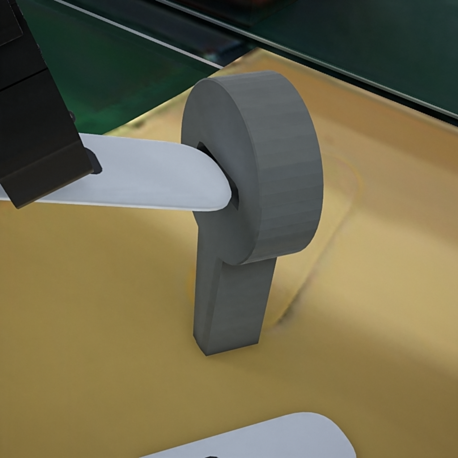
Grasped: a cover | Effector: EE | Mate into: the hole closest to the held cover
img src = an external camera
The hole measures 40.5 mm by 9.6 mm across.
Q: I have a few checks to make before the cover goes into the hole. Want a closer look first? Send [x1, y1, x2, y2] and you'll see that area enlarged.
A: [80, 60, 320, 300]
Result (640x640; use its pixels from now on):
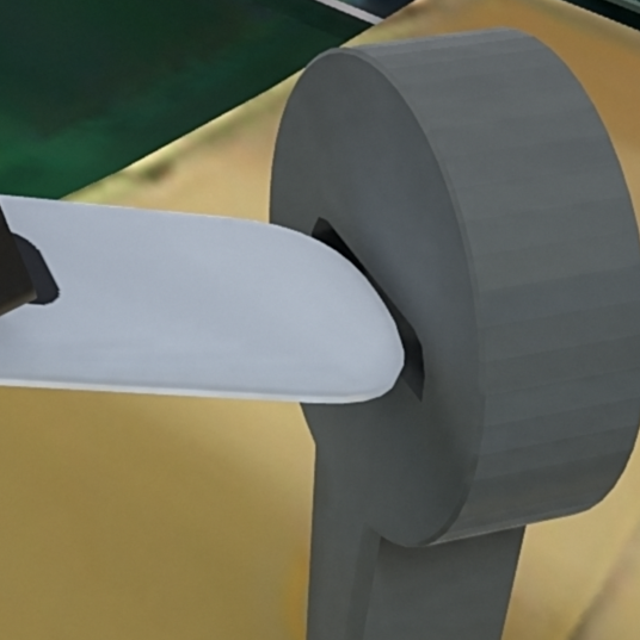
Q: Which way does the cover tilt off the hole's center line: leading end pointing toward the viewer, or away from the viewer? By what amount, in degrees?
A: 9.7° away
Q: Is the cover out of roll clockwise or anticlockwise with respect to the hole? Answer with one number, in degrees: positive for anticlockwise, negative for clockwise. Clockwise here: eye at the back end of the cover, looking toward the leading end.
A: -5.5
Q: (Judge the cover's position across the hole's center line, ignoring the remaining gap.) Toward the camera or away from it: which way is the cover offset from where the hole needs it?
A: Toward
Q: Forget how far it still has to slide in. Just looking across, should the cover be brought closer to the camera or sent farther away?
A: farther away
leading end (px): (384, 313)
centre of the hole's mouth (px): (366, 300)
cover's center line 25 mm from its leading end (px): (233, 301)
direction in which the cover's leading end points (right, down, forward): [0.84, 0.04, 0.54]
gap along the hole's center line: 1.4 mm
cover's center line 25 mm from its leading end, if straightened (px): (223, 340)
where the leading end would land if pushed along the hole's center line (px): (392, 311)
